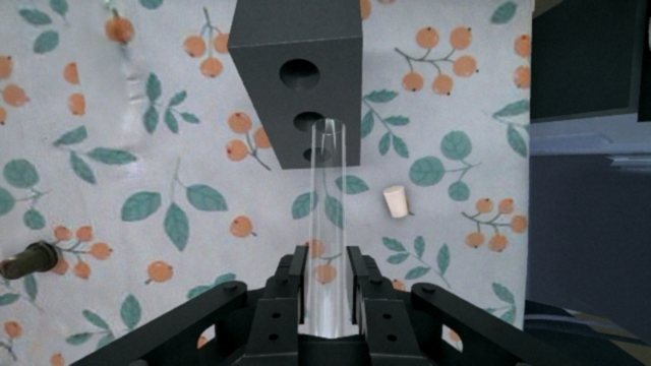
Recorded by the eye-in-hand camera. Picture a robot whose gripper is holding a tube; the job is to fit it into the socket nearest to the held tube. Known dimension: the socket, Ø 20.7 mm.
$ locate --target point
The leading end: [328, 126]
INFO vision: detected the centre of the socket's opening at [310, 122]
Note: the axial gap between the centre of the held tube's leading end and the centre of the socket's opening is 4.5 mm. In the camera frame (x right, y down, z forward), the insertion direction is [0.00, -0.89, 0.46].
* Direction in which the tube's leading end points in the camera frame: [0.01, -0.95, 0.31]
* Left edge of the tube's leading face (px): [312, 126]
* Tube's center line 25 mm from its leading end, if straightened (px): [328, 162]
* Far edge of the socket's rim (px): [310, 132]
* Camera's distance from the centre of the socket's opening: 18.5 cm

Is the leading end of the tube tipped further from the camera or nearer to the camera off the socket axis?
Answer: Nearer

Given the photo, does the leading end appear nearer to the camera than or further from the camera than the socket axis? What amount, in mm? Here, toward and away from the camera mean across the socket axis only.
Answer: Nearer, 2.1 mm
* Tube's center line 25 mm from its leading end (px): [328, 165]
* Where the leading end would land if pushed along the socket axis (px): [328, 120]
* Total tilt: 9°
